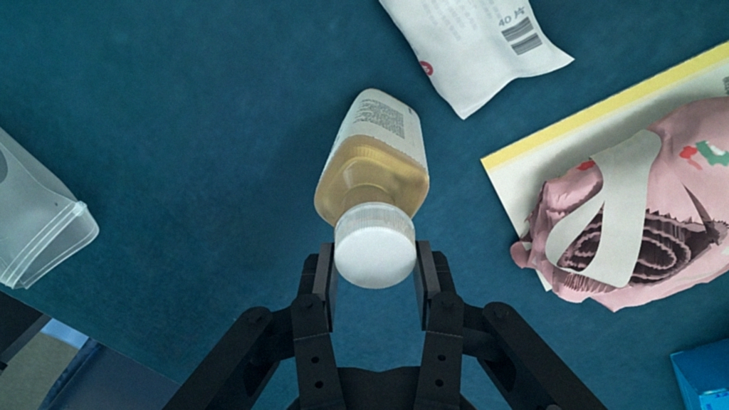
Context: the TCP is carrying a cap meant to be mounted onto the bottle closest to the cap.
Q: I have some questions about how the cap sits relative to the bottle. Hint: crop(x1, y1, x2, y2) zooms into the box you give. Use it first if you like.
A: crop(290, 150, 460, 320)
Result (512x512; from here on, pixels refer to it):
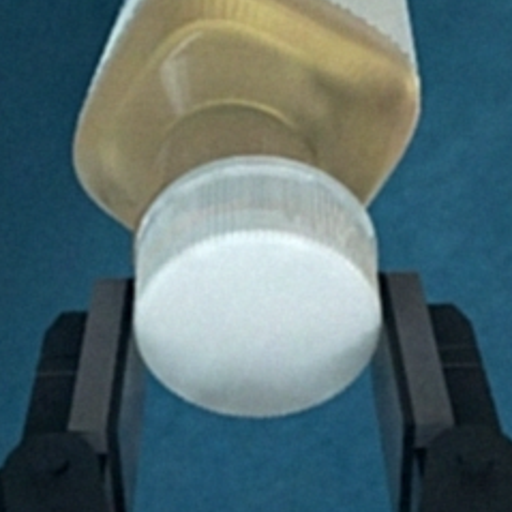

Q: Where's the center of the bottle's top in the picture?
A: [227, 251]

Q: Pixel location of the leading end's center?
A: [255, 254]

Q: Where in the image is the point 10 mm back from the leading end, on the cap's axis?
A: [256, 295]

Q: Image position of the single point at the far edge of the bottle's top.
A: [220, 330]

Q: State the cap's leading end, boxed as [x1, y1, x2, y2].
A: [135, 154, 375, 344]

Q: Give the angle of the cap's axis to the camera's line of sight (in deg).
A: 38.1

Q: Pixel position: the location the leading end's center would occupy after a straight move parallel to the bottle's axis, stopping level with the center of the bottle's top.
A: [257, 229]

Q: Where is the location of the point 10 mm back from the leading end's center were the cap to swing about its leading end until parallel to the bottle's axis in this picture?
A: [252, 290]

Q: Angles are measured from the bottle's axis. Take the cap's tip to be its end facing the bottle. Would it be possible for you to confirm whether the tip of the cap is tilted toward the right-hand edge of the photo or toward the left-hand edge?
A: It is tilted toward the left-hand edge.

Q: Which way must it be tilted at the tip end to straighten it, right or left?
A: right

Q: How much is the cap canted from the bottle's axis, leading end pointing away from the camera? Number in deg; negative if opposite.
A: -5.0

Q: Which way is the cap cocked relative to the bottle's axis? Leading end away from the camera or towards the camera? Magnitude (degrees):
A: 5.0° towards

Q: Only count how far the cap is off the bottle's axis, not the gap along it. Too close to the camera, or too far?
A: Too close.

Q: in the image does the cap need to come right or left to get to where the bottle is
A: left

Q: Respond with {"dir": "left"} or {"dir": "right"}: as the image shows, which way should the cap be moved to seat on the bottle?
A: {"dir": "left"}
